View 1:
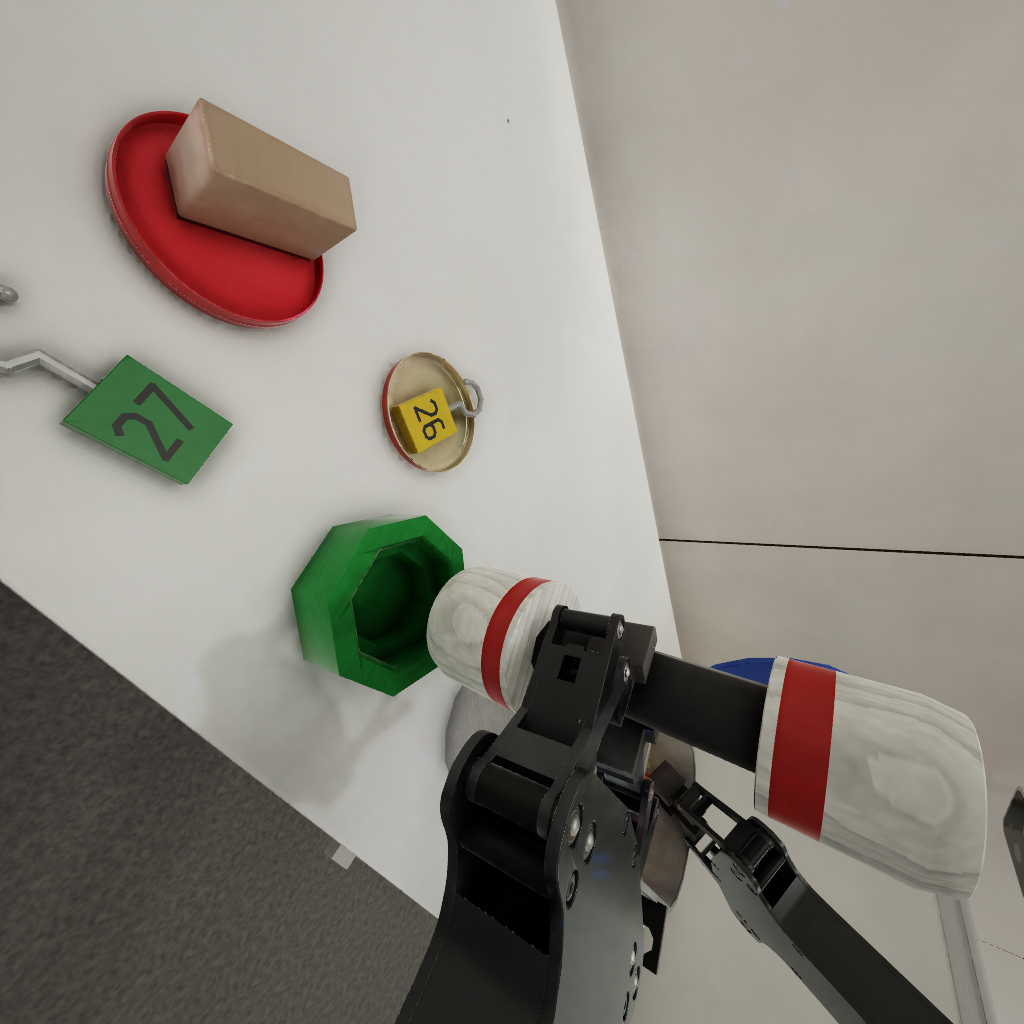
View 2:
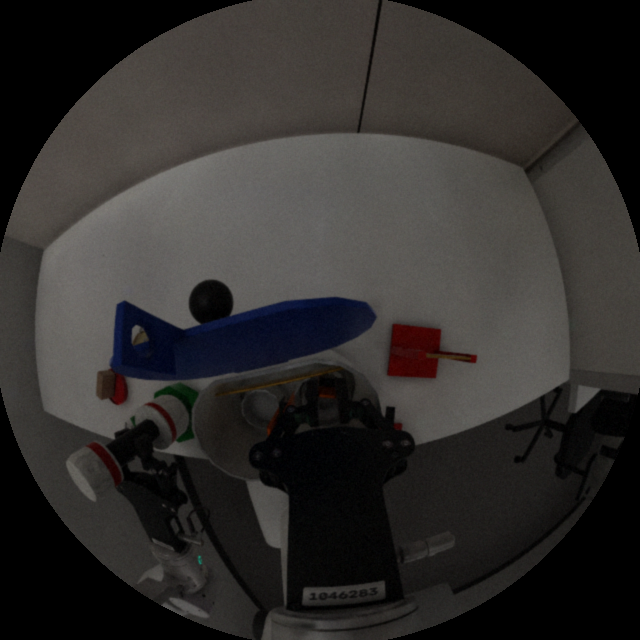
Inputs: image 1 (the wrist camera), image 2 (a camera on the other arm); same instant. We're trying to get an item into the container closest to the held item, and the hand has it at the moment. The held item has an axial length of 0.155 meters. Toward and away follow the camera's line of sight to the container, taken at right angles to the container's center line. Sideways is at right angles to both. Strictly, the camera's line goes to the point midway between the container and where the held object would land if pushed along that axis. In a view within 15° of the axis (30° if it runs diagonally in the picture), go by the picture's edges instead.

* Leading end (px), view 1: (467, 618)
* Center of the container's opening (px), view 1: (410, 602)
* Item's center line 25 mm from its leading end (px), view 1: (508, 633)
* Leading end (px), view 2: (173, 413)
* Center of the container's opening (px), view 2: (173, 415)
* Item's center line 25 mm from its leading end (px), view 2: (162, 421)
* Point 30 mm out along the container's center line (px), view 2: (159, 422)
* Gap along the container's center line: 19.1 mm
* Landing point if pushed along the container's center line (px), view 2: (181, 409)
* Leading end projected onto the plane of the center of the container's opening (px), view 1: (439, 612)
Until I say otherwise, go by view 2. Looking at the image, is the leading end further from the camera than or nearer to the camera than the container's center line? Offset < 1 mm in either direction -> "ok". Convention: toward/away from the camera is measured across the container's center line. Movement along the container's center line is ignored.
Nearer
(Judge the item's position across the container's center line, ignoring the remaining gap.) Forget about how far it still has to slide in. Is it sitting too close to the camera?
Yes
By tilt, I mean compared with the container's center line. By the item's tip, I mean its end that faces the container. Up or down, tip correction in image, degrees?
Down 5.8°
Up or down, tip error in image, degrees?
Up 5.8°
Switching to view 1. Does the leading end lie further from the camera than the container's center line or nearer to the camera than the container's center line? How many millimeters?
19.6 mm further
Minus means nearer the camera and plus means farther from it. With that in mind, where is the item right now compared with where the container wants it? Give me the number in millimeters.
+19.6 mm
